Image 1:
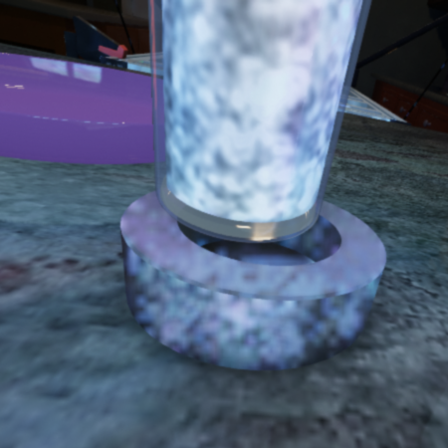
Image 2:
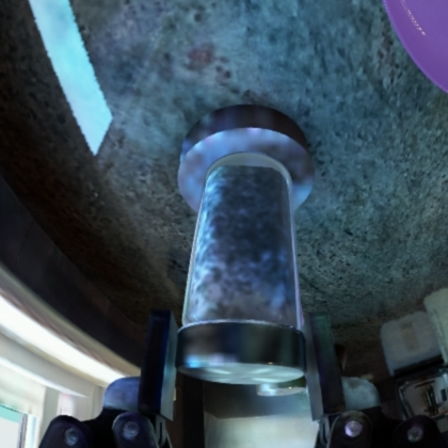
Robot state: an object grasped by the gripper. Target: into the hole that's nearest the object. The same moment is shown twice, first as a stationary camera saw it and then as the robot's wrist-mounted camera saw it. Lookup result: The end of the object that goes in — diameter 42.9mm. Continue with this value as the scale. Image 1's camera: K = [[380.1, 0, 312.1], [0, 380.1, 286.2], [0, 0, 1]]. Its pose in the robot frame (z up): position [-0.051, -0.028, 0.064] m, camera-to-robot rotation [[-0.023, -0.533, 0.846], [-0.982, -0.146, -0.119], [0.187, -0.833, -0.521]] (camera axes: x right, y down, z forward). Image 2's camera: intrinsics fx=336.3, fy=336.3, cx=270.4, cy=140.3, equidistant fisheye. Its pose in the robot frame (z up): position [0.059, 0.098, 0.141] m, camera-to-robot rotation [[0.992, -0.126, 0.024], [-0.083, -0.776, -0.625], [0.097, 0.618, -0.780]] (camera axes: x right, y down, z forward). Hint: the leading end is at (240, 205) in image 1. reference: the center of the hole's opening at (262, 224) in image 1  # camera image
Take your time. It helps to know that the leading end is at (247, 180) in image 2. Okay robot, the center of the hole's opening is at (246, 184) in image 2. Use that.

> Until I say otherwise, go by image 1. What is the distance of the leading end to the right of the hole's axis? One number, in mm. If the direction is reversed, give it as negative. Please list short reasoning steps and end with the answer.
Leading end at (240, 205), hole at (262, 224)
Gap along the axis ≈ 4.1 mm
Pushed straight in, it lands at (239, 219)
Its miss has a component of 23.7 px left
Scale that way ≈ 3.65 px/mm
Offset = 23.7 / 3.65 = 6.5 mm
Answer: -6.5
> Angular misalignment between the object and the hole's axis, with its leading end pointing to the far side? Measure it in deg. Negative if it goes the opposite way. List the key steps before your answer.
Leading end at (240, 205)
30 mm back along its center line: (253, 85)
If it were straight, that would be at (252, 83)
The difference has a component of 1.2 px to the near side
At about 0.46 px/mm, that's 1.2 / 0.46 = 2.6 mm
Its back end leans asin(2.6 / 30) = 5° that way, so its leading end points to the far side
Answer: +5
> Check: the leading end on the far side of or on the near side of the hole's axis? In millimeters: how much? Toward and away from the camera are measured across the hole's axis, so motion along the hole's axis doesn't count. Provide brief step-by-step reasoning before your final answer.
Image 1: leading end at (240, 205), hole at (262, 224)
Image 2: leading end at (247, 180), hole at (246, 184)
Let g be the gap along the axis, d the offset away from image 1's camera, and s the offset to the right in image 1
s ≈ -6.5 mm
In image 1 it looks 4.3 mm out along the axis: 0.92 g + 0.4 d + 0.01 s = 4.3
In image 2 it looks 0.6 mm across the axis (right is positive): 0.99 d + 0.16 s = 0.6
Solving: g = 4.0 mm, d = 1.7 mm
Answer: Far side, 1.7 mm
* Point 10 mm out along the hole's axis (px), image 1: (267, 190)
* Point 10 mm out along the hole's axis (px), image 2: (247, 199)
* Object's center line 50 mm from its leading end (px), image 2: (243, 272)
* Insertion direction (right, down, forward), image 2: [-0.10, -0.62, 0.78]
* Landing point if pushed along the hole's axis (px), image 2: (247, 175)
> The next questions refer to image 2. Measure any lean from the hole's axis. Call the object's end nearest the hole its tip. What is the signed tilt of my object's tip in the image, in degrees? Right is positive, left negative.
5°
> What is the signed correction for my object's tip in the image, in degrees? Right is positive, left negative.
-5°
